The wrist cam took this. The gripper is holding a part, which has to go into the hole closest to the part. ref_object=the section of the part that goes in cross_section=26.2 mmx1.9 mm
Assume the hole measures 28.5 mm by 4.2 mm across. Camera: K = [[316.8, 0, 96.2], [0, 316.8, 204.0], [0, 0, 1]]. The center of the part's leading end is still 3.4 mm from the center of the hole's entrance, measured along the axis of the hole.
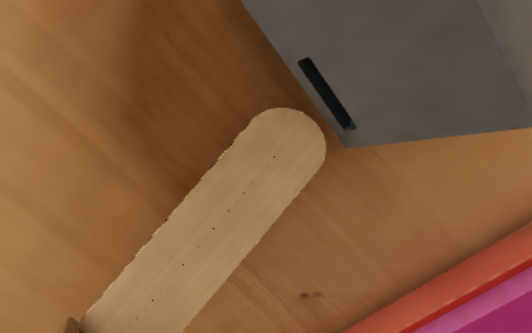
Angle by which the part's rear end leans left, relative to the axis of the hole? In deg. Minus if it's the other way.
1
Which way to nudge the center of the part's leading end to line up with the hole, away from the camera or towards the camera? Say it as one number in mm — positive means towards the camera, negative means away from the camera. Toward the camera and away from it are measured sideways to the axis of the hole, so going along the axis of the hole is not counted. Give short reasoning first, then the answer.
Leading end at (307, 117), hole at (327, 96)
Gap along the axis ≈ 3.4 mm
Pushed straight in, it lands at (313, 109)
Its miss has a component of 19.3 px away from the camera
Scale that way ≈ 2.54 px/mm
Offset = 19.3 / 2.54 = 7.6 mm
Final answer: 7.6
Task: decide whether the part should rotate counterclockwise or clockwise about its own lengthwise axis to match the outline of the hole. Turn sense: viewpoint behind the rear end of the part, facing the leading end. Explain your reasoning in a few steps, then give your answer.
Across its leading end, its midline runs from (292, 105) to (323, 128)
Matched to the hole, that would run from (297, 103) to (318, 130)
So it's rolled about 22° counterclockwise
Final answer: Clockwise
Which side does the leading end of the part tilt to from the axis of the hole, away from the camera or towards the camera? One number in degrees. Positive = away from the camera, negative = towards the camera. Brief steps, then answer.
Leading end at (307, 117)
50 mm back along its center line: (208, 232)
If it were straight, that would be at (213, 230)
The difference has a component of 5.1 px away from the camera
At about 0.98 px/mm, that's 5.1 / 0.98 = 5.2 mm
Its rear end leans asin(5.2 / 50) = 6° that way, so its leading end points towards the camera
Final answer: -6
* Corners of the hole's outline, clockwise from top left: (296, 61), (308, 56), (358, 129), (344, 131)
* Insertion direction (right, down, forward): [0.67, -0.73, 0.14]
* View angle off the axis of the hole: 47°
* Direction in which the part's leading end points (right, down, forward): [0.66, -0.75, 0.04]
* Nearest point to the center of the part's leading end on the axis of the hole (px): (321, 103)
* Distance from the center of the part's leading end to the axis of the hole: 7.6 mm
